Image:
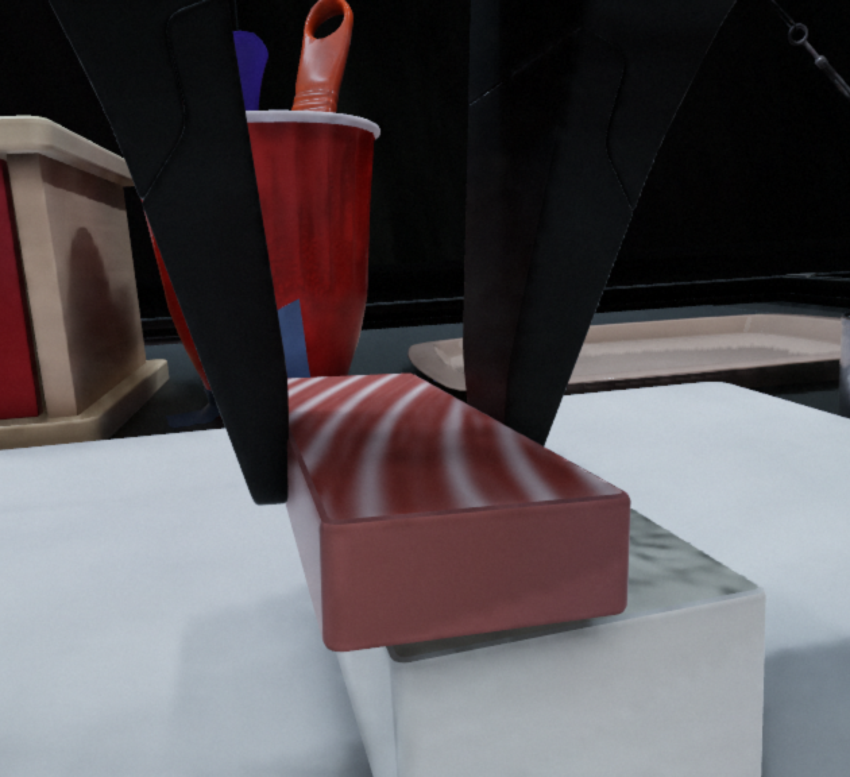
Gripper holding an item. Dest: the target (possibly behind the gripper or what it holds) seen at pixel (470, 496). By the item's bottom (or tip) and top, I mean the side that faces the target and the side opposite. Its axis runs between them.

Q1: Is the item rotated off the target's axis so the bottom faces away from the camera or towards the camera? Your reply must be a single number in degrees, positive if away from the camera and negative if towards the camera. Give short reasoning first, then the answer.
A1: If it were straight, the item would be seen about 71° from end-on
It's seen about 73° from end-on
Its top leans 73 - 71 = 2° away from the camera, so its bottom points towards the camera
Final answer: -2
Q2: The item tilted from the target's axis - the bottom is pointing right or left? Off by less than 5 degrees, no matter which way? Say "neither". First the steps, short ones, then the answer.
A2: Bottom at [388, 503]
10 mm back along its center line: [386, 424]
If it were straight, that would be at [382, 425]
The difference has a component of 3.9 px right
At about 8.26 px/mm, that's 3.9 / 8.26 = 0.5 mm
Its top leans asin(0.5 / 10) = 3° that way, so its bottom points left
Final answer: neither
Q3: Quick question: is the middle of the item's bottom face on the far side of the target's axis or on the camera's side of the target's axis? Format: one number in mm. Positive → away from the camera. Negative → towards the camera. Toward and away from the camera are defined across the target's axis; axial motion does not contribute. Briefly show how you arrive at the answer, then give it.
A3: Bottom at [388, 503], target at [470, 496]
Gap along the axis ≈ 1.5 mm
Pushed straight on, it lands at [388, 515]
Its miss has a component of 14.3 px towards the camera
Scale that way ≈ 2.63 px/mm
Offset = 14.3 / 2.63 = 5.4 mm
Final answer: -5.4
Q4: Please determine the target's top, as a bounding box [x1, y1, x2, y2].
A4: [301, 424, 773, 656]
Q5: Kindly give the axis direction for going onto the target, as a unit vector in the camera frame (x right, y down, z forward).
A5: [0.05, 0.98, 0.19]
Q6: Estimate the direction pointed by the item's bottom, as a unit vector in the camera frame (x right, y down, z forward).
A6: [0.01, 0.99, 0.16]
